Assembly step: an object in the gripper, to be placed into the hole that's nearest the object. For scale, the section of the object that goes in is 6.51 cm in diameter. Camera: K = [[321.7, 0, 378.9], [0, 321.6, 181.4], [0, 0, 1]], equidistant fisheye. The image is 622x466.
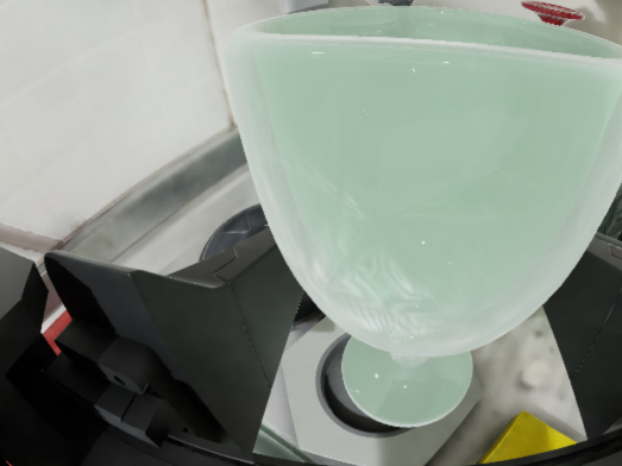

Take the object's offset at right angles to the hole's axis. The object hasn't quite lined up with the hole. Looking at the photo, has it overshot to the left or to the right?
It has overshot to the right.
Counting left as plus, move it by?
16 mm
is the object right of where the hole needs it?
yes
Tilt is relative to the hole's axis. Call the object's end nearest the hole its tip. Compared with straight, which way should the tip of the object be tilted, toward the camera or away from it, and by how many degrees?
Away from the camera, 5°
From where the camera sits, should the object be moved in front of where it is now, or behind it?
behind
